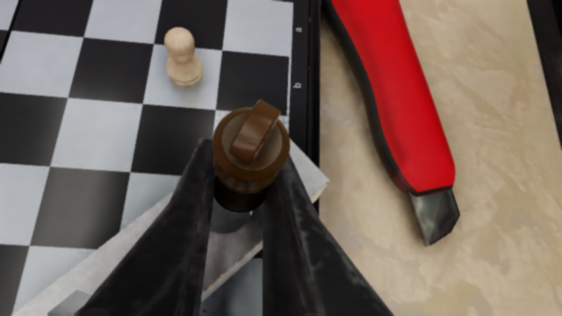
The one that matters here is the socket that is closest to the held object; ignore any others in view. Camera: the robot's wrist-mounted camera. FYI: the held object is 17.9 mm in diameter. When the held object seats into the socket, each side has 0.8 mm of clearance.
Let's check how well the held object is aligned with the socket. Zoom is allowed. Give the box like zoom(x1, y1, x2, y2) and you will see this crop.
zoom(110, 50, 320, 260)
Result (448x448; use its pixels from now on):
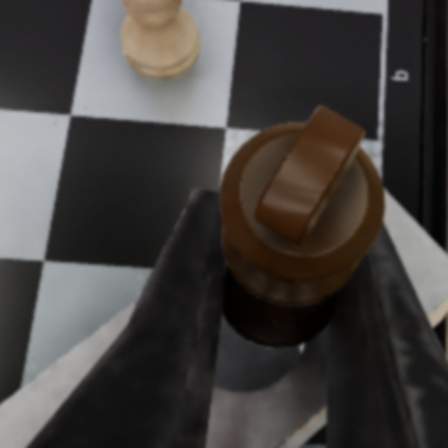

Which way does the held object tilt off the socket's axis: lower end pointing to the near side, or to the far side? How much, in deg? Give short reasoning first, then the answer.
If it were straight, the held object would be seen about 17° from end-on
It's seen about 13° from end-on
Its top leans 17 - 13 = 4° to the near side, so its lower end points to the far side
Answer: Far side, 4°

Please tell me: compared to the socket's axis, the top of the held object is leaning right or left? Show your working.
Lower end at (277, 291)
50 mm back along its center line: (308, 178)
If it were straight, that would be at (282, 140)
The difference has a component of 24.7 px right
At about 10.45 px/mm, that's 24.7 / 10.45 = 2.4 mm
Its top leans asin(2.4 / 50) = 3° that way, so its lower end points left
Answer: Right

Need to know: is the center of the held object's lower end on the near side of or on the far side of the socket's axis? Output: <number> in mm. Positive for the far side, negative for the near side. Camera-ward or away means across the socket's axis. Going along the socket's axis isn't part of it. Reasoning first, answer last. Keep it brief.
Lower end at (277, 291), socket at (243, 330)
Gap along the axis ≈ 10.6 mm
Pushed straight in, it lands at (277, 311)
Its miss has a component of 17.8 px to the far side
Scale that way ≈ 6.1 px/mm
Offset = 17.8 / 6.1 = 2.9 mm
Answer: 2.9
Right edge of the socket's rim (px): (306, 327)
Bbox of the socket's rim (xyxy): [180, 271, 305, 392]
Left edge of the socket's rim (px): (180, 333)
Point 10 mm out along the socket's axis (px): (241, 313)
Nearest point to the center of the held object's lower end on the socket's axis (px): (241, 312)
